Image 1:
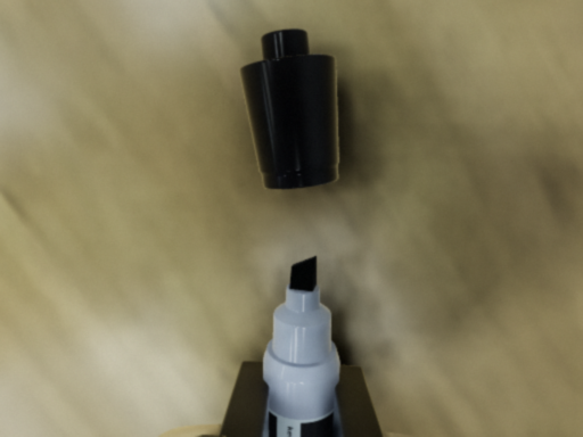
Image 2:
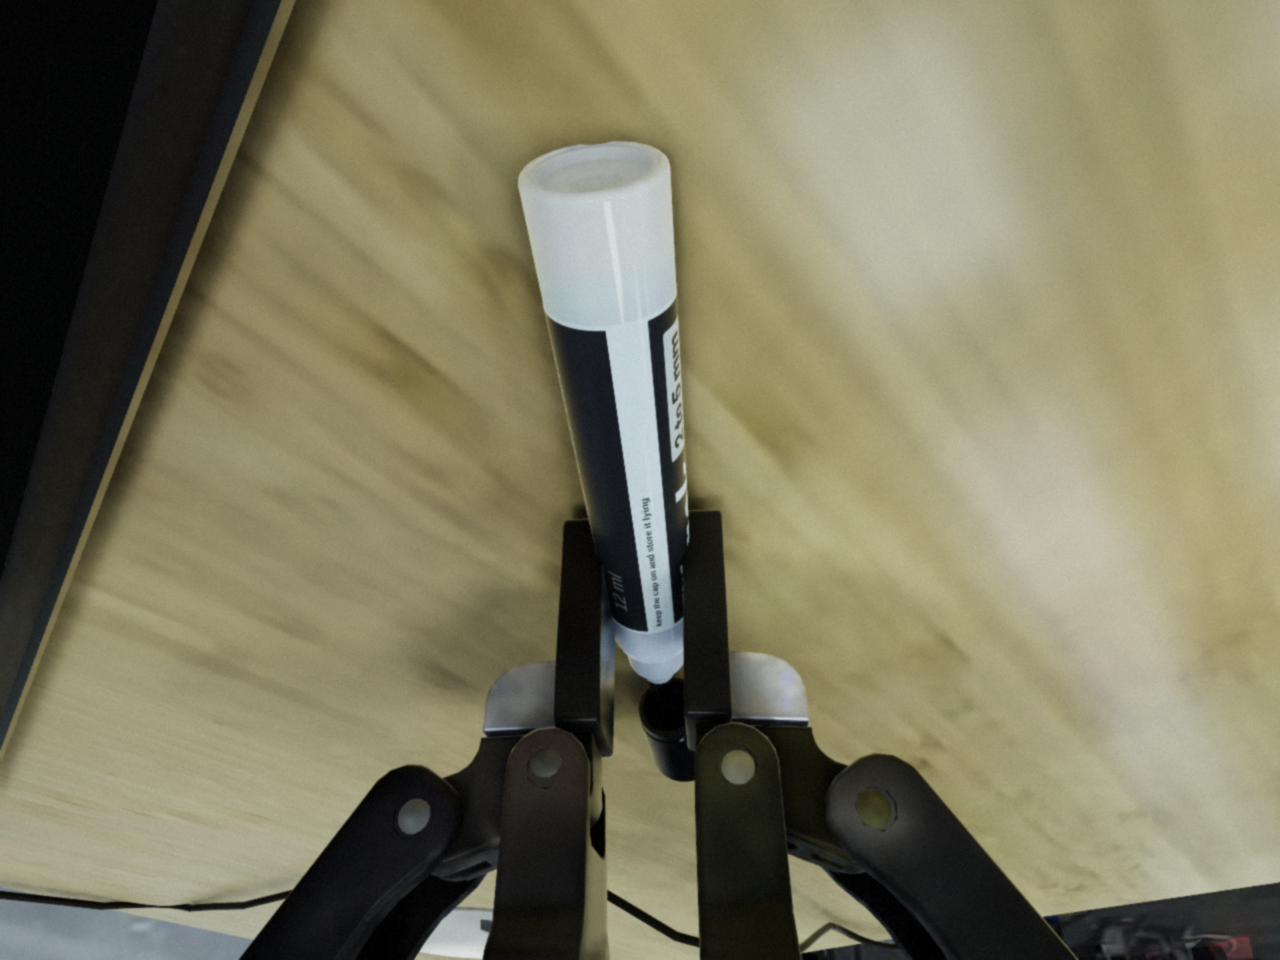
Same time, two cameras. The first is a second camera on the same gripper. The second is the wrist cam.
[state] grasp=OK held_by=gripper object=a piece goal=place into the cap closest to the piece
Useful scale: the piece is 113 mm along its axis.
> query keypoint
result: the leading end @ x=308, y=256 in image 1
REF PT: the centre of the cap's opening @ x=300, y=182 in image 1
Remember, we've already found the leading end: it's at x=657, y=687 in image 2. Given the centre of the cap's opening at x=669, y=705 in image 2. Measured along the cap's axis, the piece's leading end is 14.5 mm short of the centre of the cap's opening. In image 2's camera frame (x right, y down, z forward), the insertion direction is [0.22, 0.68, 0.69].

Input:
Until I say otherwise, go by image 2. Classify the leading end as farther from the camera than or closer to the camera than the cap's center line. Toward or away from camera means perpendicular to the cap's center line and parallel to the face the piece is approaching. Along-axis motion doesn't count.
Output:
closer
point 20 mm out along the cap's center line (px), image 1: x=311, y=276
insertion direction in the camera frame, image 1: [-0.12, -0.97, -0.21]
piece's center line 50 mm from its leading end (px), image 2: x=636, y=535
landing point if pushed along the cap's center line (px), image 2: x=669, y=717
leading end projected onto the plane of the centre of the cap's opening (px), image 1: x=300, y=185

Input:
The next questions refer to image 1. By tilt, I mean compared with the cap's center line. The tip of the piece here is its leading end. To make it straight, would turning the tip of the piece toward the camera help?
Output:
No

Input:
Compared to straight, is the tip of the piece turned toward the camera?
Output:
Yes
